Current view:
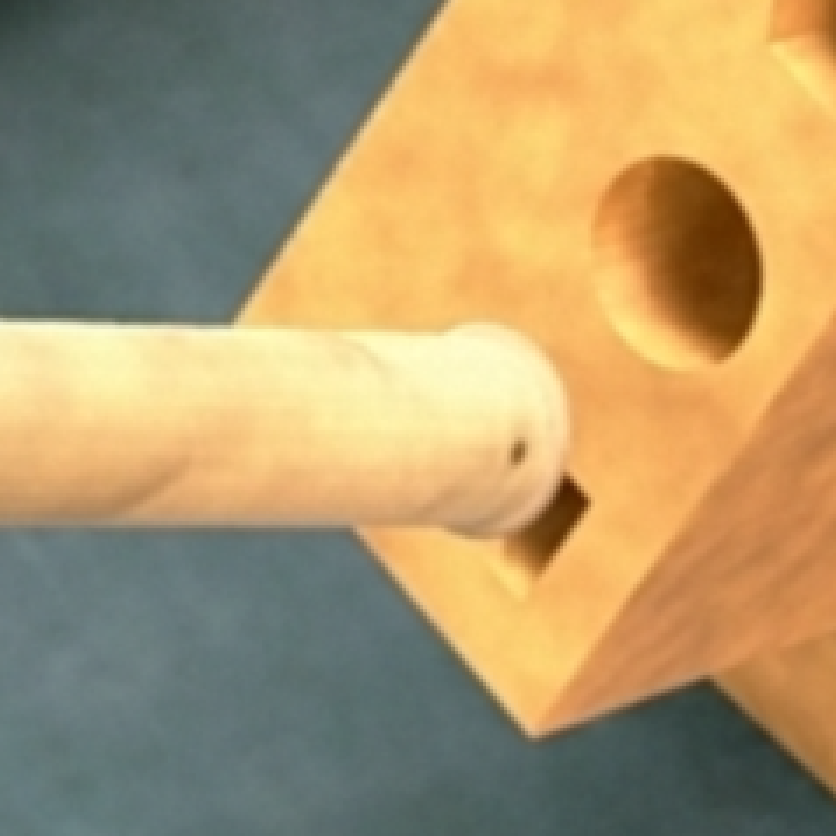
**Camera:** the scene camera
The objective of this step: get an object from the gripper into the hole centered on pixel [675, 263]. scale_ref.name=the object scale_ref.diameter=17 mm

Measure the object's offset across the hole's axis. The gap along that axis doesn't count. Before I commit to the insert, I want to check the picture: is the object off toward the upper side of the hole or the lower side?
It's off toward the lower side in the picture.
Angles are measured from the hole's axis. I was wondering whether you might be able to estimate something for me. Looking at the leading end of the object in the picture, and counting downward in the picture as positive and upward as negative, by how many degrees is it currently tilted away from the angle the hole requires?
+10°
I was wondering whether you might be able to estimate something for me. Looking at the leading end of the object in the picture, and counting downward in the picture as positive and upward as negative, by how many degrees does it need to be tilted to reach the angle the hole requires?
-10°
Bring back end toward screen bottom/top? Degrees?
Toward screen bottom, 10°
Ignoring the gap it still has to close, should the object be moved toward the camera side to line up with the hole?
Yes
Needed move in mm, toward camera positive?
6 mm
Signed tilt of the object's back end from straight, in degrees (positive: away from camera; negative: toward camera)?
-9°
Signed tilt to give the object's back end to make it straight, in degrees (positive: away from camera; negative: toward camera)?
+9°
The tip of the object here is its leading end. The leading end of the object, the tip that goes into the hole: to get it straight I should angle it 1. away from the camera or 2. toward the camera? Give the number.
2
